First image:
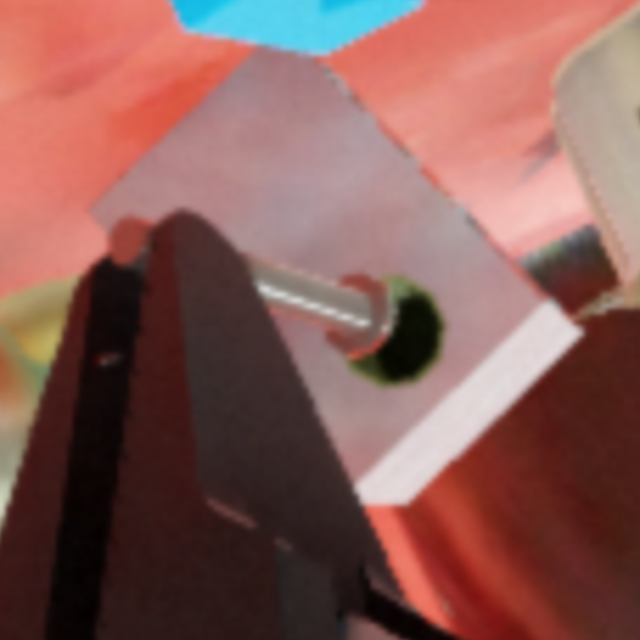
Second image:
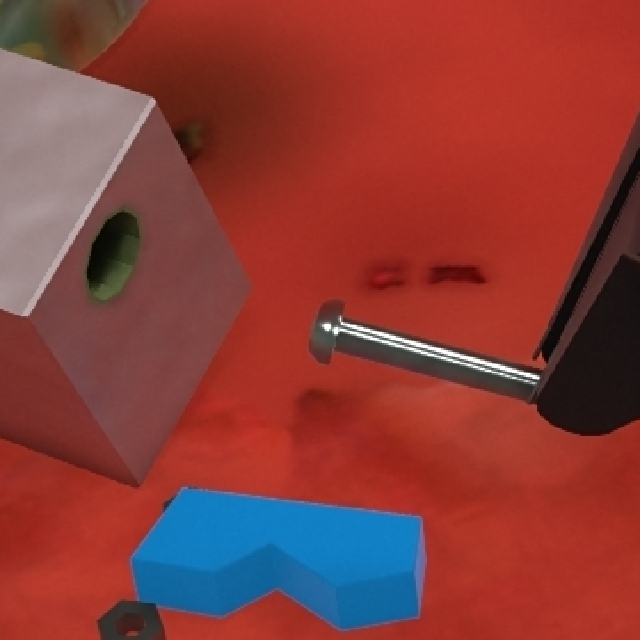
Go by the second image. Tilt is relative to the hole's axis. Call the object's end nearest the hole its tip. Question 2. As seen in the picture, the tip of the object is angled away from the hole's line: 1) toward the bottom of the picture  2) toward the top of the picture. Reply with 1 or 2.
1
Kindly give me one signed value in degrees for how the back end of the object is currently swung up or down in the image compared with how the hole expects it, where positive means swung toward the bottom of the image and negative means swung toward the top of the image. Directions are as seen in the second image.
-4°
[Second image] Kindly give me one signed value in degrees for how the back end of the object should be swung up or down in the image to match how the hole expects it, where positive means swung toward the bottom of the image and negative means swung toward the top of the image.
+4°
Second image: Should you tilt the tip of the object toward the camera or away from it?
away
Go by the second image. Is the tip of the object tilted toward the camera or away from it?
toward
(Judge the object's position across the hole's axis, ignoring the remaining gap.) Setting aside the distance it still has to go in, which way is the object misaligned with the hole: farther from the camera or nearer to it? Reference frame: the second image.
Nearer
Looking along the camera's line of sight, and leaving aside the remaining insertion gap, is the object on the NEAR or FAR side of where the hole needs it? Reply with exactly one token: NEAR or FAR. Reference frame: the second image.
NEAR
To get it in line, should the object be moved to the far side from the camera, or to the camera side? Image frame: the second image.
To the far side from the camera, 3 mm.
